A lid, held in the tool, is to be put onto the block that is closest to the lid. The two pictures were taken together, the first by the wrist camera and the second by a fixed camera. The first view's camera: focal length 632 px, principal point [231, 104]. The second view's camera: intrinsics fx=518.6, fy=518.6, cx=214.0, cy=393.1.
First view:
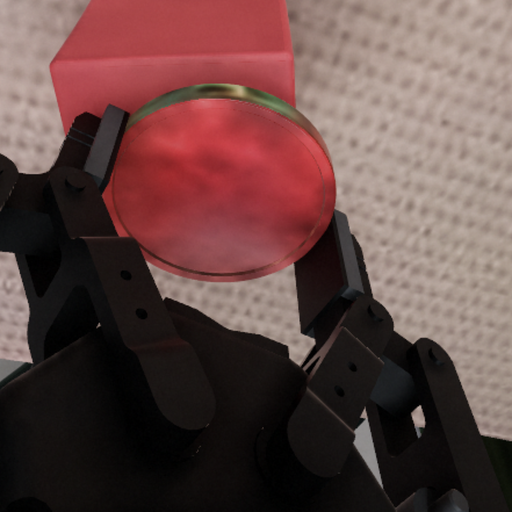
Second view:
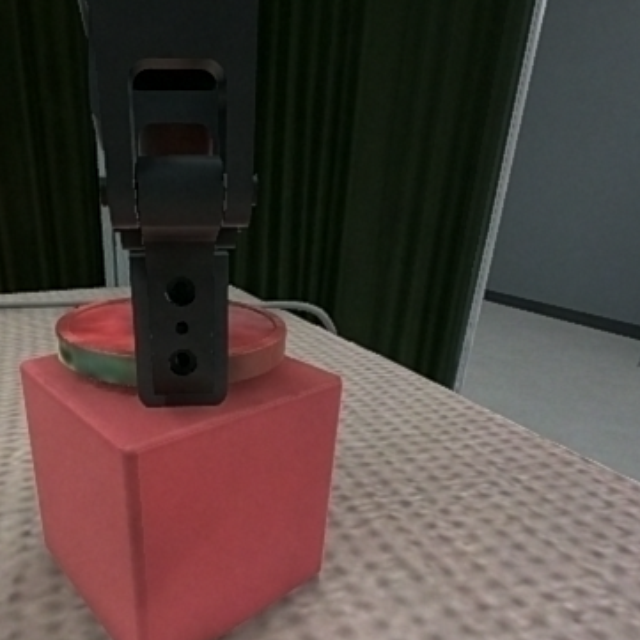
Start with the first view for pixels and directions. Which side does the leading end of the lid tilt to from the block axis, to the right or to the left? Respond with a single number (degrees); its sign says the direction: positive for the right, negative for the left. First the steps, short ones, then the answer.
Leading end at [219, 182]
10 mm back along its center line: [218, 202]
If it were straight, that would be at [218, 202]
The difference has a component of 0.4 px to the left
At about 3.34 px/mm, that's 0.4 / 3.34 = 0.1 mm
Its back end leans asin(0.1 / 10) = 1° that way, so its leading end points to the right
Answer: +1
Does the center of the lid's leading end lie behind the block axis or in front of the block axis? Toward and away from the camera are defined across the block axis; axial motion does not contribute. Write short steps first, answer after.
The first view: leading end at [219, 182], block at [182, 162]
The second view: leading end at [173, 346], block at [175, 366]
Let g be the gap along the axis, d the offset away from the first view's camera, and s the offset to the right in the first view
s ≈ 11.9 mm
In the first view it looks 4.6 mm out along the axis: 0.58 g + 0.81 d - 0.04 s = 4.6
In the second view it looks 6.5 mm out along the axis: 0.94 g + 0.14 d + 0.31 s = 6.5
Solving: g = 2.3 mm, d = 4.6 mm
Answer: behind
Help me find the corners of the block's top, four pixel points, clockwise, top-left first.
[45, 63], [295, 49], [298, 246], [90, 254]
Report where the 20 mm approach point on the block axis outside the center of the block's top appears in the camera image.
[177, 203]
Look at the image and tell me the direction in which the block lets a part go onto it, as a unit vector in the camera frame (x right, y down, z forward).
[0.01, -0.50, 0.87]
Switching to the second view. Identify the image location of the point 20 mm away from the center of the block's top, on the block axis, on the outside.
[174, 300]
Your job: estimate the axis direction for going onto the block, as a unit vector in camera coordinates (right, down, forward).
[-0.01, 0.92, 0.39]
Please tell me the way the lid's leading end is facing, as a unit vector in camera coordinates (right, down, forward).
[-0.03, 0.92, 0.39]
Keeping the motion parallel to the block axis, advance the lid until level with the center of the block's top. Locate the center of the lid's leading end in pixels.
[173, 353]
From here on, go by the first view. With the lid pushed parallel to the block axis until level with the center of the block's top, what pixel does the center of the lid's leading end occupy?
[219, 177]
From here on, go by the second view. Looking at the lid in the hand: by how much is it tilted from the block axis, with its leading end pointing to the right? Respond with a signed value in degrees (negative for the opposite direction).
-1
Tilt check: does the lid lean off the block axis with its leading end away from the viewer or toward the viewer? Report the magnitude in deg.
0 degrees
